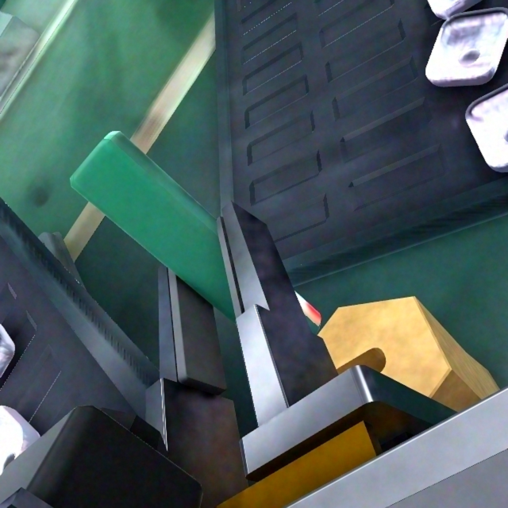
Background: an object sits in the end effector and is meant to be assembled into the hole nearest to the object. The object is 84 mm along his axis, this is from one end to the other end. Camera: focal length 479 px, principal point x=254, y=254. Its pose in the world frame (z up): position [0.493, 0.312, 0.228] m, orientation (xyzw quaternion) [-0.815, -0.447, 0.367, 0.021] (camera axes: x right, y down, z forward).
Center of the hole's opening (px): x=357, y=371
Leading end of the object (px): x=299, y=338
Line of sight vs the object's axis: 62.7°
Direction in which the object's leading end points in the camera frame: [0.71, 0.65, 0.29]
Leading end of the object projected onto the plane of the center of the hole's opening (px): x=338, y=370
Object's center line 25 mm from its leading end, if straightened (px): x=247, y=295

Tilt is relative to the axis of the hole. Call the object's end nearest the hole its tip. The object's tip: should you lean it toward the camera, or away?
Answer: away

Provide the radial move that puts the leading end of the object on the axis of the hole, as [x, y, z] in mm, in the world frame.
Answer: [4.6, 6.3, 1.7]

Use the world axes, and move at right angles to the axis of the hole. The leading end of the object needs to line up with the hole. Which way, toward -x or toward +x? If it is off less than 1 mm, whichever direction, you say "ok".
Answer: +x

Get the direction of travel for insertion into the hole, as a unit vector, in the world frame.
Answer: [0.35, 0.00, -0.94]

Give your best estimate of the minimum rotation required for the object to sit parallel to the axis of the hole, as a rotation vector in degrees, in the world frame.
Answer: [-3, 11, -1]

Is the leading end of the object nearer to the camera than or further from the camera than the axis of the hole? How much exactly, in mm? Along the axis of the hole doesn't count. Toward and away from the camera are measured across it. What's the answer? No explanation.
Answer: 7 mm further

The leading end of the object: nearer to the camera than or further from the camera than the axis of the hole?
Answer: Further

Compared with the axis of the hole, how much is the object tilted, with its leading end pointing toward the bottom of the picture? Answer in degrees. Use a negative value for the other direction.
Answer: +1.3
